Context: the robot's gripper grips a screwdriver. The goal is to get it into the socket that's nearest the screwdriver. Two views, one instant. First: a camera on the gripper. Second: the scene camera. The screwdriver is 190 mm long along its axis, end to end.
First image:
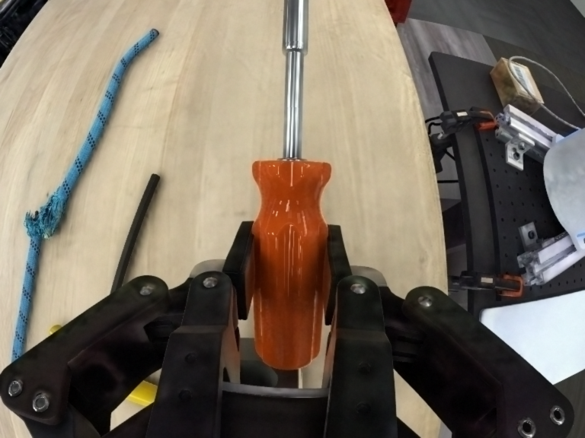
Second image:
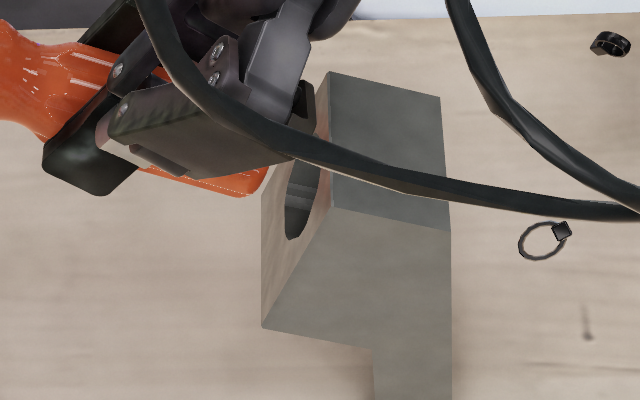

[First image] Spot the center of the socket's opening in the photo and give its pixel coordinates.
[243, 379]
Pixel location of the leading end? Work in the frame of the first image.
[287, 353]
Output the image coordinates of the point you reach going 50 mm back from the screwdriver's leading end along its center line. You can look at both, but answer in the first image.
[289, 252]
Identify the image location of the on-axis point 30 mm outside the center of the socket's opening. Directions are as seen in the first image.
[234, 324]
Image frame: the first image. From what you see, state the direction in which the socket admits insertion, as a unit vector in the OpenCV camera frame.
[0.05, 0.98, 0.17]
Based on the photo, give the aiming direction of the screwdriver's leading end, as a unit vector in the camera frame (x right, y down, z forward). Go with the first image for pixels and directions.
[-0.02, 0.98, 0.19]
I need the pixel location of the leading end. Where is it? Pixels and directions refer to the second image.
[265, 152]
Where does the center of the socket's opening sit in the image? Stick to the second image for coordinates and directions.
[302, 186]
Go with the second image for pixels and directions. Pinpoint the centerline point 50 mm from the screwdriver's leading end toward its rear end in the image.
[96, 102]
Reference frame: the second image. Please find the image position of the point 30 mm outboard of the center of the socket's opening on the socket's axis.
[197, 163]
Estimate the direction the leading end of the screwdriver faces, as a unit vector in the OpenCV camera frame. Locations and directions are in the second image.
[0.93, 0.27, 0.24]
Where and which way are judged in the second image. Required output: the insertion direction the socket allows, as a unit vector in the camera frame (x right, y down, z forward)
[0.94, 0.20, 0.28]
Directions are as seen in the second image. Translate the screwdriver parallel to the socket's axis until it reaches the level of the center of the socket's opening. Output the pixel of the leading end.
[287, 157]
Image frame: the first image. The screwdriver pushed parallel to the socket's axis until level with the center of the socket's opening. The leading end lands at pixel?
[288, 364]
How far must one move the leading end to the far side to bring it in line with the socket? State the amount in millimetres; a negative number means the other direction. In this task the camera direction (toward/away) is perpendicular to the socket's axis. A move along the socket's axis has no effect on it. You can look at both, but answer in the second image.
-21.4
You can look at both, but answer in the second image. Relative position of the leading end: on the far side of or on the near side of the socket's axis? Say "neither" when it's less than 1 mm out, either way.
Far side
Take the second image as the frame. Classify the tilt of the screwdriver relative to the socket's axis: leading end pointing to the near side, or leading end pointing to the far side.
Near side
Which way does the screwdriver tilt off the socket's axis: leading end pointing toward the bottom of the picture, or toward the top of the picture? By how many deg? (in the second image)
Down, 4 degrees
